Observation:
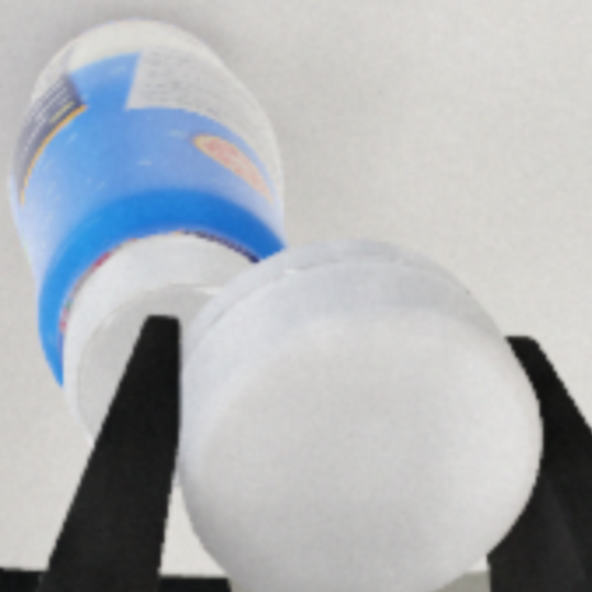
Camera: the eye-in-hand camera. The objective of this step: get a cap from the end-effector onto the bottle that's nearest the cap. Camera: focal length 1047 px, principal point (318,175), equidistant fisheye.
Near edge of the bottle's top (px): (147,284)
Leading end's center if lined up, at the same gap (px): (200,455)
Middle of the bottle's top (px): (185,388)
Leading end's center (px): (335,390)
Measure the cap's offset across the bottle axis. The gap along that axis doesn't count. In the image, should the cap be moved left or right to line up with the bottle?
Left
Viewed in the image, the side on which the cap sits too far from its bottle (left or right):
Right
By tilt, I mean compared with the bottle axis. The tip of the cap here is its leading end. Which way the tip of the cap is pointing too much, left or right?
It points too much to the right.
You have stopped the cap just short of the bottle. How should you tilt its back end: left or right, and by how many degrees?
Right, 3°
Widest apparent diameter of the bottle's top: 231 px
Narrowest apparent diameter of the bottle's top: 207 px
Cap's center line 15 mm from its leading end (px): (361,455)
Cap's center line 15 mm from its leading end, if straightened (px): (364,446)
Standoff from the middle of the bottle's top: 20 mm
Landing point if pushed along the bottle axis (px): (304,330)
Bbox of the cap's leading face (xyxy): [168, 235, 493, 524]
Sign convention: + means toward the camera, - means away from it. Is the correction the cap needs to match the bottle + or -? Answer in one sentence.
The correction is -.
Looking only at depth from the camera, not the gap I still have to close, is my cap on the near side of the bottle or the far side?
It's on the near side.
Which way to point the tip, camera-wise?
Away from the camera.
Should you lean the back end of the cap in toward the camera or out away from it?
toward
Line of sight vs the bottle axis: 25°
